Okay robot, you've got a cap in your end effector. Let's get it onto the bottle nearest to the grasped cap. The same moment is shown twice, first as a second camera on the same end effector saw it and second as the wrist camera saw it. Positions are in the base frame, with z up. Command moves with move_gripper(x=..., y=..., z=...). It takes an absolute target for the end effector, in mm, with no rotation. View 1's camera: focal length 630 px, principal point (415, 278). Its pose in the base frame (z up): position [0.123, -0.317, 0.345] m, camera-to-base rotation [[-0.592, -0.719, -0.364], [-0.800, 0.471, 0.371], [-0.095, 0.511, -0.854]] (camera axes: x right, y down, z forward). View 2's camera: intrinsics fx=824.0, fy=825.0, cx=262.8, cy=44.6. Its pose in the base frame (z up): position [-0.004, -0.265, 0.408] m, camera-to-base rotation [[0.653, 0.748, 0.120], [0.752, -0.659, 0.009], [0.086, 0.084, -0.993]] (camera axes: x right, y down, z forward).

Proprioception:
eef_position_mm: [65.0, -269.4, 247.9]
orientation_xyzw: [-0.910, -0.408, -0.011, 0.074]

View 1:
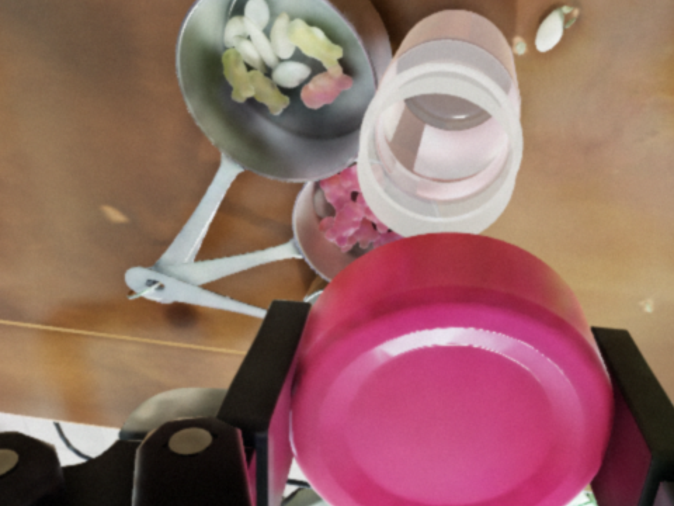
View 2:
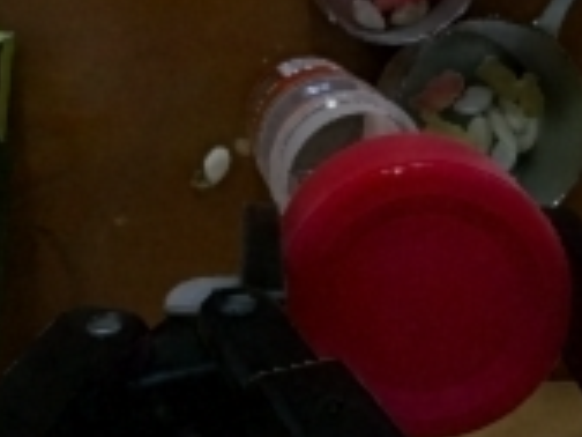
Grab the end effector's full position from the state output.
[65.0, -269.4, 247.9]
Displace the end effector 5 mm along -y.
move_gripper(x=65.0, y=-274.4, z=247.9)
